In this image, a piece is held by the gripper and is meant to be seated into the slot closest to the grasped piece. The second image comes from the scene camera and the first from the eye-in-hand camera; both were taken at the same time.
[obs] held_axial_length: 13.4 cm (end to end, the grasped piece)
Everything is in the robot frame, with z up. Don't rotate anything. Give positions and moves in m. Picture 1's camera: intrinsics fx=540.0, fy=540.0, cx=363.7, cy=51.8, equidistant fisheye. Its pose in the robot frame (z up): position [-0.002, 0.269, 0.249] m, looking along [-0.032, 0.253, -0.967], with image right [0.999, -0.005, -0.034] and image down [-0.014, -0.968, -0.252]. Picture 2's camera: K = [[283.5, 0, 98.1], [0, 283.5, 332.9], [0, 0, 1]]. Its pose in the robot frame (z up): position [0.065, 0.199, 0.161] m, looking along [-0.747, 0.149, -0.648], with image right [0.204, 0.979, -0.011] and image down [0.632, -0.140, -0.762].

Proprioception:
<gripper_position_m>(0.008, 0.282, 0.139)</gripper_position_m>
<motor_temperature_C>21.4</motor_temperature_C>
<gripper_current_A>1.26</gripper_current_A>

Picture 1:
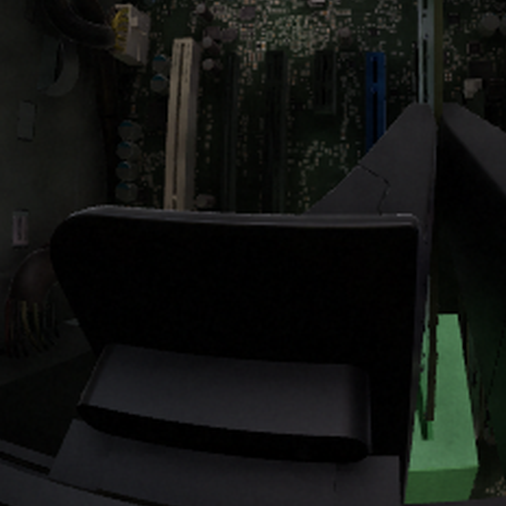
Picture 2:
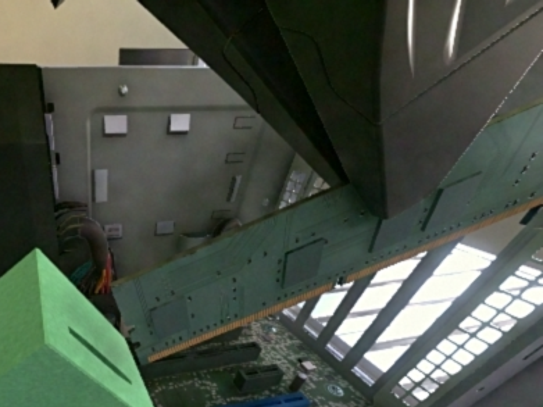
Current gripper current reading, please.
1.26 A

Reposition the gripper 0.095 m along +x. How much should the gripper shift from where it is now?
(0.095, 0.000, 0.000)
